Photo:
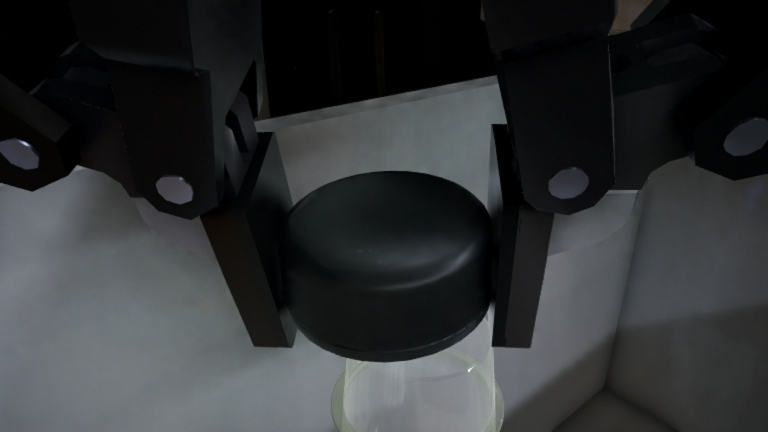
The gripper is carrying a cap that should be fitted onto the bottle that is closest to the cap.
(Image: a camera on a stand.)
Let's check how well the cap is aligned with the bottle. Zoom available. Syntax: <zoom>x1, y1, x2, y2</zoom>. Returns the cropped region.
<zoom>210, 62, 580, 432</zoom>
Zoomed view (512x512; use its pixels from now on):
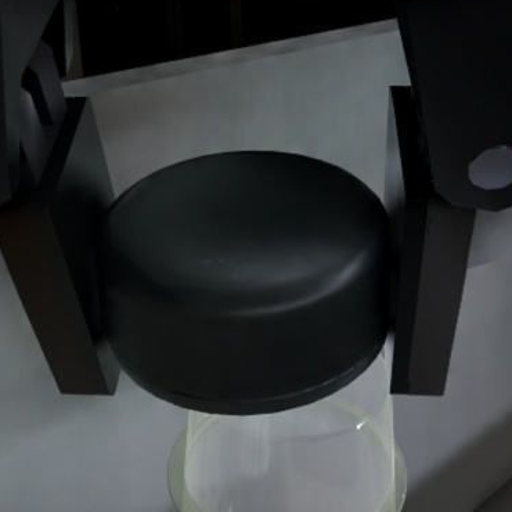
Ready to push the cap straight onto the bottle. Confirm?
Not yet. Swing the cap's top 3 degrees right and 7 degrees away from the camera, pivoting on its lower end. Shift the cap 6.4 mm right and 5.1 mm away from the camera. Then guide it straight on.
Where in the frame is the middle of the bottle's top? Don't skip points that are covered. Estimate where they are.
[290, 369]
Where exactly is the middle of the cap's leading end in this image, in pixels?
[247, 309]
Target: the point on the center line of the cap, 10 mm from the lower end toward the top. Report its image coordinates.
[242, 252]
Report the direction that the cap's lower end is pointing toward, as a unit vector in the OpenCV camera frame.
[0.07, 0.84, 0.54]
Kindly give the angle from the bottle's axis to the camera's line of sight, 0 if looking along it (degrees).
52 degrees
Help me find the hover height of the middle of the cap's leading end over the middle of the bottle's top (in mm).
14.1 mm
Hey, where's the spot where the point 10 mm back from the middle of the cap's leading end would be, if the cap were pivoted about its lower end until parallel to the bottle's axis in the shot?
[246, 247]
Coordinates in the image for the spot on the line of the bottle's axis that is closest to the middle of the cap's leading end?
[292, 291]
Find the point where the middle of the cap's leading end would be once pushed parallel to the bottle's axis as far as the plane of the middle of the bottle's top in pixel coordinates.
[248, 389]
